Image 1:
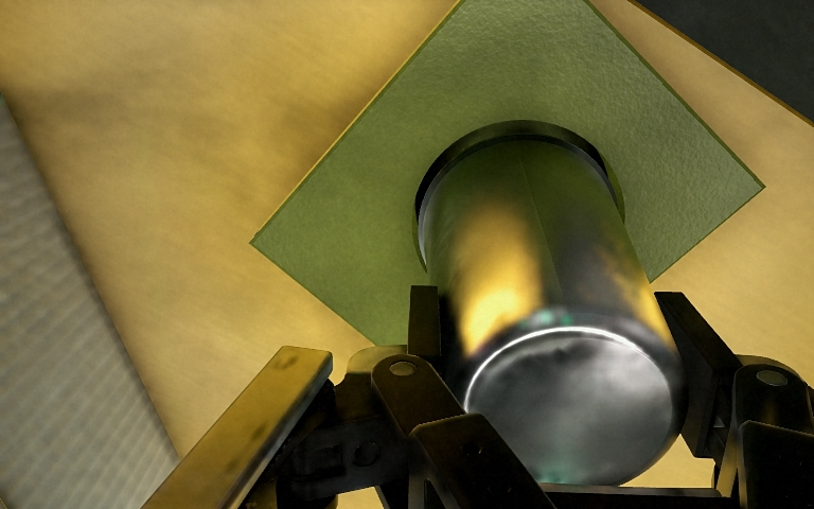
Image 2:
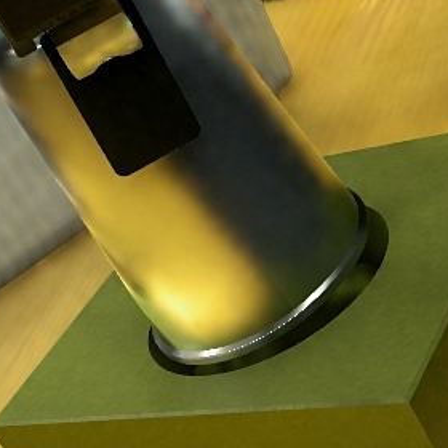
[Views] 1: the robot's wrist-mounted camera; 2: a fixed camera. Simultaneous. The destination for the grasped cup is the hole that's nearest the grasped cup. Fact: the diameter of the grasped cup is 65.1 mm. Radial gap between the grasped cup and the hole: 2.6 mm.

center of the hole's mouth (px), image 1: [516, 225]
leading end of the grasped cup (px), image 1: [517, 228]
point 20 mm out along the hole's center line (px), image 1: [522, 247]
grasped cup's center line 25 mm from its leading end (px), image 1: [526, 264]
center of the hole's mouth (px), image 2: [266, 283]
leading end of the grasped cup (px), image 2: [260, 271]
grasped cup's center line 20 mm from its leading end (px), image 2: [220, 215]
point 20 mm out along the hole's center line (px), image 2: [231, 222]
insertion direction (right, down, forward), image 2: [0.45, 0.83, 0.33]
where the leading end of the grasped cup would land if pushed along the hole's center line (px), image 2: [266, 282]
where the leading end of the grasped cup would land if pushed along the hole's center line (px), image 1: [516, 225]

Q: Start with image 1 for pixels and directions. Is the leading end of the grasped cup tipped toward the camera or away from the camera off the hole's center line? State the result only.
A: toward

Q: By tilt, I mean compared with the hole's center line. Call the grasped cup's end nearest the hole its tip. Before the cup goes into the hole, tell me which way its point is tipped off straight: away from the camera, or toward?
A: Toward

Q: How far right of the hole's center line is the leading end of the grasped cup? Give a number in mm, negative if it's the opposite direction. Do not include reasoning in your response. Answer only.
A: -0.2
